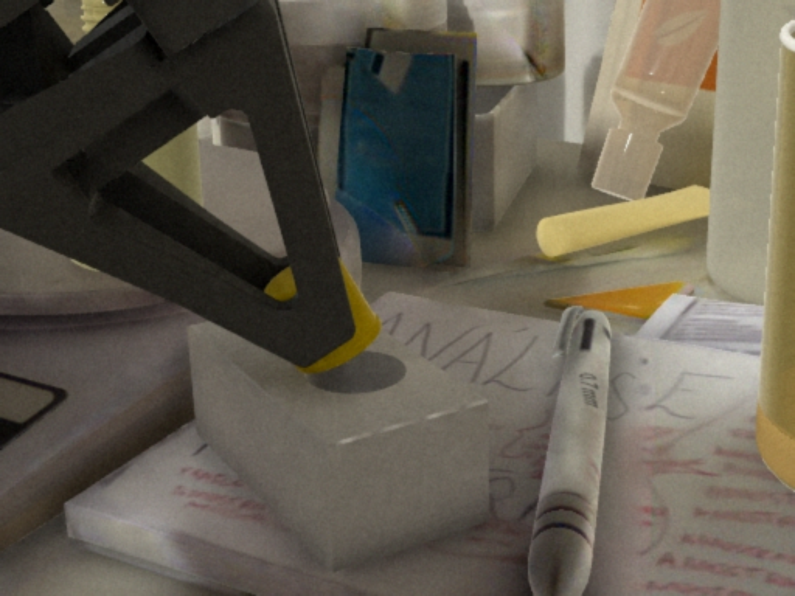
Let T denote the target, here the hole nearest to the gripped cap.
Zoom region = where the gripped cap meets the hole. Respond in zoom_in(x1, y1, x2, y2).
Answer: zoom_in(230, 250, 490, 510)
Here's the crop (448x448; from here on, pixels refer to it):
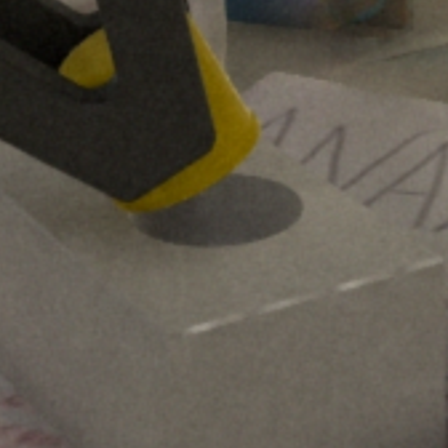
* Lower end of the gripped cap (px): (187, 162)
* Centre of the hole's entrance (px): (216, 209)
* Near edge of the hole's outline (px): (218, 246)
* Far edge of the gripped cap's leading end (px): (185, 129)
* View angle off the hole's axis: 65 deg
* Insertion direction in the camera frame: [0.03, 0.93, 0.37]
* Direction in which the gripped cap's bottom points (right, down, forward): [0.44, 0.82, 0.37]
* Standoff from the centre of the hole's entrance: 7 mm
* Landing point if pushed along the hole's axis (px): (189, 213)
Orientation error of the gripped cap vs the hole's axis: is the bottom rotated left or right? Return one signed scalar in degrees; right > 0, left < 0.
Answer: 24
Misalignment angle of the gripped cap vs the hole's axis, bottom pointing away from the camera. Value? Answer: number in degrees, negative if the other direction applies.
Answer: 1
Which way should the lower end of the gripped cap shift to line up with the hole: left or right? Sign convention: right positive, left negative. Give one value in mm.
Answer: 4
